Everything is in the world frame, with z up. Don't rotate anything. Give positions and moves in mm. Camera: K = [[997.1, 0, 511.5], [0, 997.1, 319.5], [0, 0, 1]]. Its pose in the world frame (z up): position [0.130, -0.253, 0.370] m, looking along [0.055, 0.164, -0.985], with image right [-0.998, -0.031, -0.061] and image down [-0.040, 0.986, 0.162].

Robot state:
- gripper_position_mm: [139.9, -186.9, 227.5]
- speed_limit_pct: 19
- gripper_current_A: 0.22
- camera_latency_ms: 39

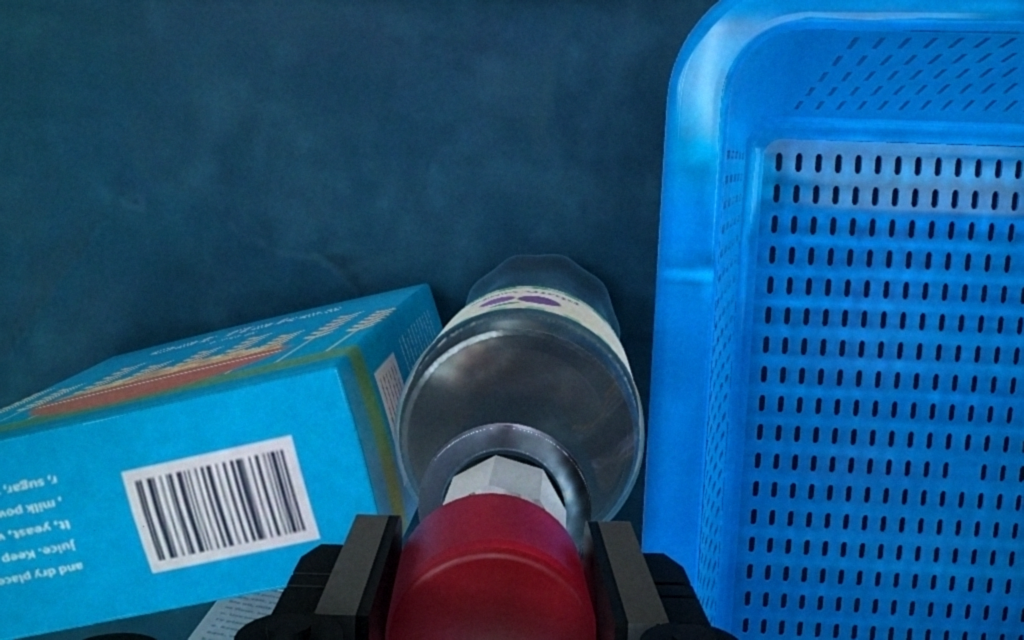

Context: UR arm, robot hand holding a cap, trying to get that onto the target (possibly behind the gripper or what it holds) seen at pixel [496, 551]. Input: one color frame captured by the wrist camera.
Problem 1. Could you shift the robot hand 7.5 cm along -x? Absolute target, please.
[64.9, -186.9, 227.5]
